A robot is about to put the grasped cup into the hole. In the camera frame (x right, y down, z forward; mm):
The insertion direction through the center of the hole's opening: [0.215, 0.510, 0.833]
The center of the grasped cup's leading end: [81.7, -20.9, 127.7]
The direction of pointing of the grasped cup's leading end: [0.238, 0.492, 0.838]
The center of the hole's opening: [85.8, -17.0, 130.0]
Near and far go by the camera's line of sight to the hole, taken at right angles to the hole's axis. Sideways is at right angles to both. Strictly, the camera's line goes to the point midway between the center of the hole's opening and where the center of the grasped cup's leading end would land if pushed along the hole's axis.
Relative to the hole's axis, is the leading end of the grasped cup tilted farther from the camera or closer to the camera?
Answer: farther
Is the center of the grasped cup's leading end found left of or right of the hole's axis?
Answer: left
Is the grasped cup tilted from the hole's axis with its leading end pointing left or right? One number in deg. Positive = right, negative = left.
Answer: 0.5
